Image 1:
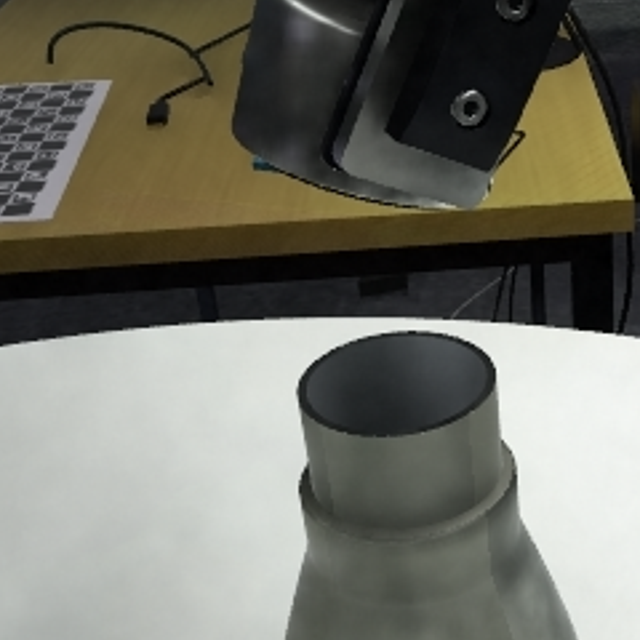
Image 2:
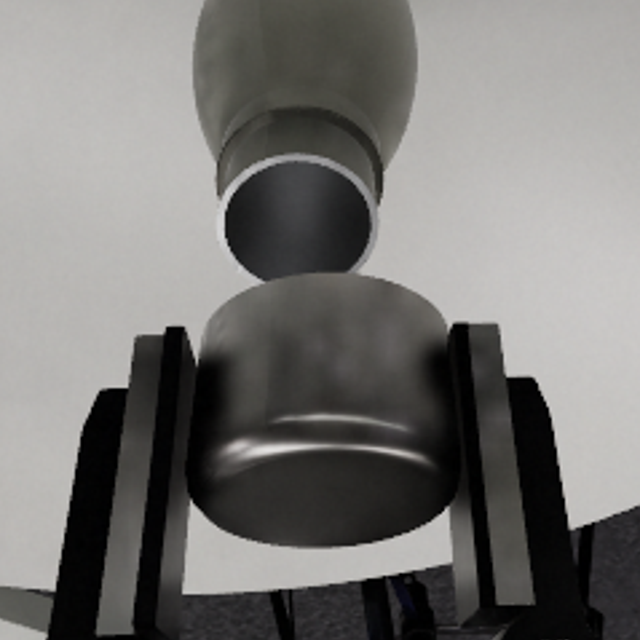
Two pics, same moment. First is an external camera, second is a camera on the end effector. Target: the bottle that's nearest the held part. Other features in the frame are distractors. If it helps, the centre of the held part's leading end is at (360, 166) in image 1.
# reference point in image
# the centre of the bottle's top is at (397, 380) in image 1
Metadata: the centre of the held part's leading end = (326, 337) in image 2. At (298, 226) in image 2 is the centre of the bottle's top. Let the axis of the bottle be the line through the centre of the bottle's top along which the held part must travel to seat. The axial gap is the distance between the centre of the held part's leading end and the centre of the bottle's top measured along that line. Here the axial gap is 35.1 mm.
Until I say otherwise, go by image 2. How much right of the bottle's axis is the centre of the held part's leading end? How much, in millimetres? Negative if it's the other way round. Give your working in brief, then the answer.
Leading end at (326, 337), bottle at (298, 226)
Gap along the axis ≈ 35.1 mm
Pushed straight on, it lands at (326, 225)
Its miss has a component of 28.6 px right
Scale that way ≈ 5.08 px/mm
Offset = 28.6 / 5.08 = 5.6 mm
Final answer: 5.6
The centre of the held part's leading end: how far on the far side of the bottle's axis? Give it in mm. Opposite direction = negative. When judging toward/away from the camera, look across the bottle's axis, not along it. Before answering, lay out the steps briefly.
Image 2: leading end at (326, 337), bottle at (298, 226)
Image 1: leading end at (360, 166), bottle at (397, 380)
Let g be the gap along the axis, d the offset away from image 2's camera, and s the offset to the right in image 2
s ≈ 5.6 mm
In image 2 it looks 17.4 mm out along the axis: 0.51 g + 0.86 d - 0.03 s = 17.4
In image 1 it looks 32.6 mm out along the axis: 0.85 g + 0.13 d + 0.51 s = 32.6
Solving: g = 35.0 mm, d = -0.4 mm
Final answer: -0.4
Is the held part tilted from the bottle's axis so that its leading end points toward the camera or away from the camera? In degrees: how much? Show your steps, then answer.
Leading end at (326, 337)
20 mm back along its center line: (326, 460)
If it were straight, that would be at (326, 429)
The difference has a component of 37.7 px away from the camera
At about 5.44 px/mm, that's 37.7 / 5.44 = 6.9 mm
Its tail end leans asin(6.9 / 20) = 20° that way, so its leading end points toward the camera
Final answer: toward, 20 degrees
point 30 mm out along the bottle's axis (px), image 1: (378, 210)
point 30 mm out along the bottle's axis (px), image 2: (292, 320)
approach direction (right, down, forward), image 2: [-0.07, -0.40, 0.92]
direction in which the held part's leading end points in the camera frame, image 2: [-0.05, -0.69, 0.72]
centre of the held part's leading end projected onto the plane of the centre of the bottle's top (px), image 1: (383, 364)
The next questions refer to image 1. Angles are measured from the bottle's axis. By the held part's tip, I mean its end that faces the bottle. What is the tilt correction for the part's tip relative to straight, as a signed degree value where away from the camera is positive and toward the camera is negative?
+6°
